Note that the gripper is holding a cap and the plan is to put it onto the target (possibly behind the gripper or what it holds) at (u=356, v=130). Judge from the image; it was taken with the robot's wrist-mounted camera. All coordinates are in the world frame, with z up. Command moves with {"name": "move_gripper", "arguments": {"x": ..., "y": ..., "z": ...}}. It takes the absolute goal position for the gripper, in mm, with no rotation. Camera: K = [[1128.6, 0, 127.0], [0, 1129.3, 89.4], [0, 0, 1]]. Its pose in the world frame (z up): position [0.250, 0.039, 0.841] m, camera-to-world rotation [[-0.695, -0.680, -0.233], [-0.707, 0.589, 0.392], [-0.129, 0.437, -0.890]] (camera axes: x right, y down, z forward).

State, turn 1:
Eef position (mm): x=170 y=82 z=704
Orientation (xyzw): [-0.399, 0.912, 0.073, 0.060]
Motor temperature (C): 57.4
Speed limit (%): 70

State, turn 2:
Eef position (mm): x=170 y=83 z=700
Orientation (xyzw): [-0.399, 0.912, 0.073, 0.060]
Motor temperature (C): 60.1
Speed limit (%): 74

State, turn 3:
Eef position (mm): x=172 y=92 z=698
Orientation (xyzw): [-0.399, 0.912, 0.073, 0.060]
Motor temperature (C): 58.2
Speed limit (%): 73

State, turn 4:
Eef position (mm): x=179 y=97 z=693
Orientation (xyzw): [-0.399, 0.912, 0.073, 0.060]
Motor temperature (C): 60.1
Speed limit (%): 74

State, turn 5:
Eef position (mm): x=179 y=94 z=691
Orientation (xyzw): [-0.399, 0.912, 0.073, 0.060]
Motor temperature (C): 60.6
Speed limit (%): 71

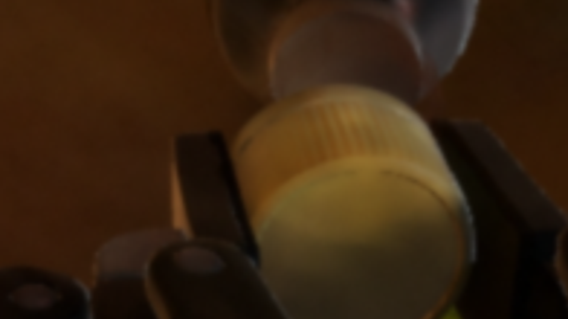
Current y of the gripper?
94
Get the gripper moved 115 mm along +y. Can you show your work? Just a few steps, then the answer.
Now at x=179 y=94 z=691
Move by x=0 y=115 z=0
x: 179 + 0 = 179
y: 94 + 115 = 209
z: 691 + 0 = 691
Answer: {"name": "move_gripper", "arguments": {"x": 179, "y": 209, "z": 691}}
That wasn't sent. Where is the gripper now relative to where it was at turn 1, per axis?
x=9 y=12 z=-13
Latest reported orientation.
[-0.399, 0.912, 0.073, 0.060]
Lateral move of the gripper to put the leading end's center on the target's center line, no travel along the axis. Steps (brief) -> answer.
Now at x=179 y=94 z=691
Move by x=-2 y=-5 z=0
x: 179 - 2 = 177
y: 94 - 5 = 89
z: 691 + 0 = 691
Answer: {"name": "move_gripper", "arguments": {"x": 177, "y": 89, "z": 691}}
